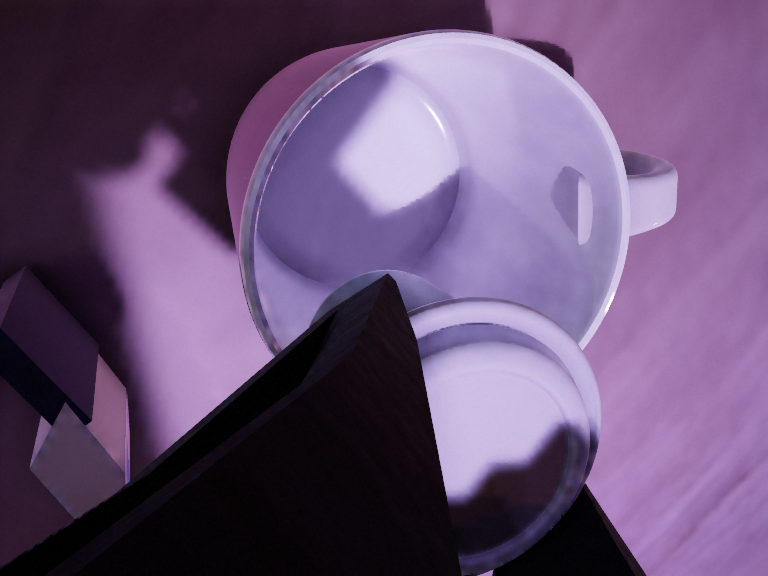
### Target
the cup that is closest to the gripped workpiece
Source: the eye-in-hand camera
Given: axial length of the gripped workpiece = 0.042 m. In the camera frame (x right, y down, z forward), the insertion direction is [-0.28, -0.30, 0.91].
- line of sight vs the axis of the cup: 26°

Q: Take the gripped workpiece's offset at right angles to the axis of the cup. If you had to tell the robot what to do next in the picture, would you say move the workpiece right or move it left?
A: I'd say move it right.
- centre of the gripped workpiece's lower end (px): (378, 339)
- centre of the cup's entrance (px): (450, 247)
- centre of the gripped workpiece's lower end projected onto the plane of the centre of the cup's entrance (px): (345, 297)
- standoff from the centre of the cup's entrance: 22.2 mm
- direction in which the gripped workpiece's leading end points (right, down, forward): [-0.28, -0.30, 0.91]
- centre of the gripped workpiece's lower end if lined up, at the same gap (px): (497, 281)

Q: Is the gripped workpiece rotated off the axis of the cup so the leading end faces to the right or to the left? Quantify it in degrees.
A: 0°

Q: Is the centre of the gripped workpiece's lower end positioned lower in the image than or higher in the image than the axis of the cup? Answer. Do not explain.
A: lower

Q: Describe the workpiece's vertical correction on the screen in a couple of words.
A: Move it up
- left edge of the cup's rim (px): (252, 263)

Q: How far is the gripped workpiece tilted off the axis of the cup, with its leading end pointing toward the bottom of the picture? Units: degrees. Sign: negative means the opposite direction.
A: 0
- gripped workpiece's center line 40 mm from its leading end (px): (470, 462)
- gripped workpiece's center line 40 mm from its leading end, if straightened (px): (472, 460)
